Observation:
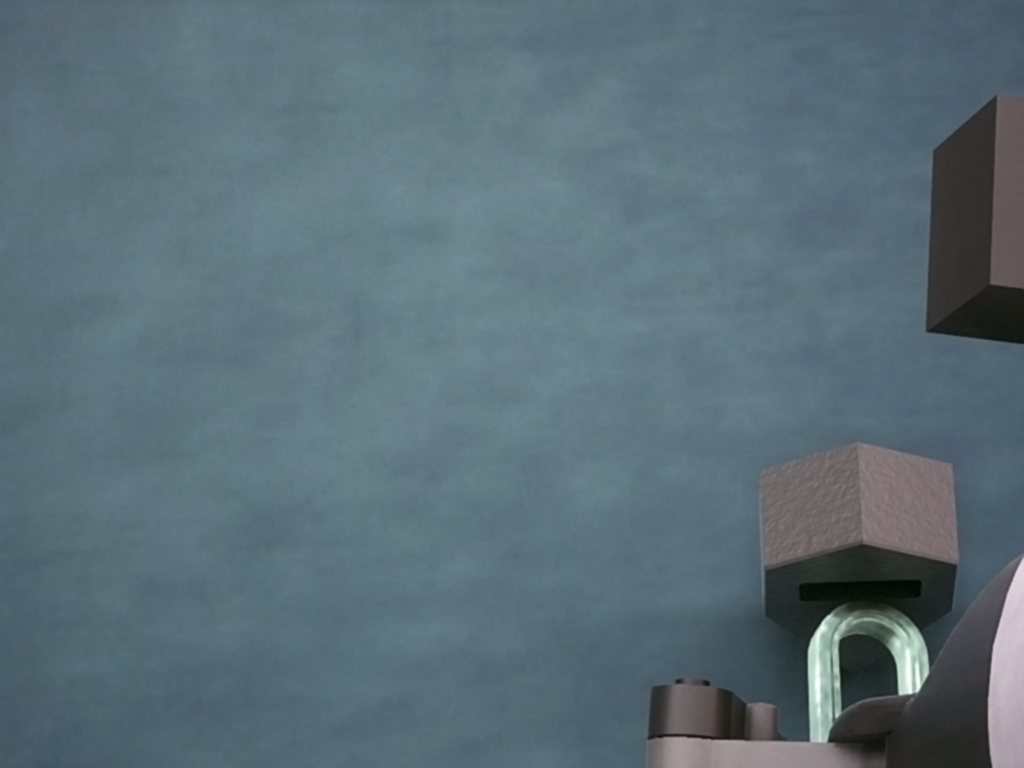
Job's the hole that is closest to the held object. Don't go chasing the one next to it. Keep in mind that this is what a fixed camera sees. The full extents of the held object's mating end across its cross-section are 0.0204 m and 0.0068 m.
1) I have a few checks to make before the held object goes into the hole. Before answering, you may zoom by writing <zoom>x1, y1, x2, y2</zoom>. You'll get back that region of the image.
<zoom>744, 488, 1024, 768</zoom>
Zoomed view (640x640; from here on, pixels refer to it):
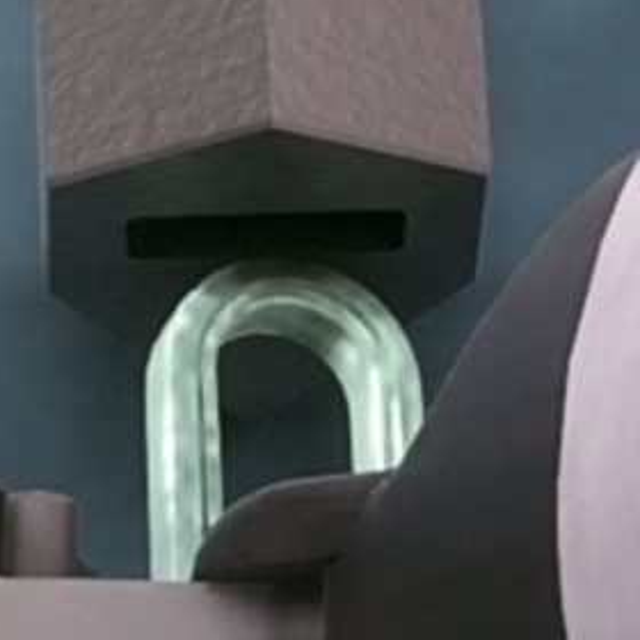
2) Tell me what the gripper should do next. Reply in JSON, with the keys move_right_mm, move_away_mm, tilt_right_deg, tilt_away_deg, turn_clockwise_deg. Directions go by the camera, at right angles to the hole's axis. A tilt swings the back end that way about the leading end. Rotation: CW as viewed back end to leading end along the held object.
{"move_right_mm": -0.8, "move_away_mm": -6.3, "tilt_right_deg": 0, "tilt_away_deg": 2, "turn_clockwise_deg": -16}
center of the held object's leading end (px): (277, 272)
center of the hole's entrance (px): (265, 234)
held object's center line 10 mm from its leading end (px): (283, 390)
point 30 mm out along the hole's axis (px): (285, 603)
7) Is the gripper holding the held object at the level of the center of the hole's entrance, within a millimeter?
yes
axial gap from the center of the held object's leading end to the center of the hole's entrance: 0.3 mm
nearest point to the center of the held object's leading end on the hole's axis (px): (265, 238)
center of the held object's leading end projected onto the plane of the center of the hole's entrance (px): (277, 268)
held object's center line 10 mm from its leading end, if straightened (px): (284, 392)
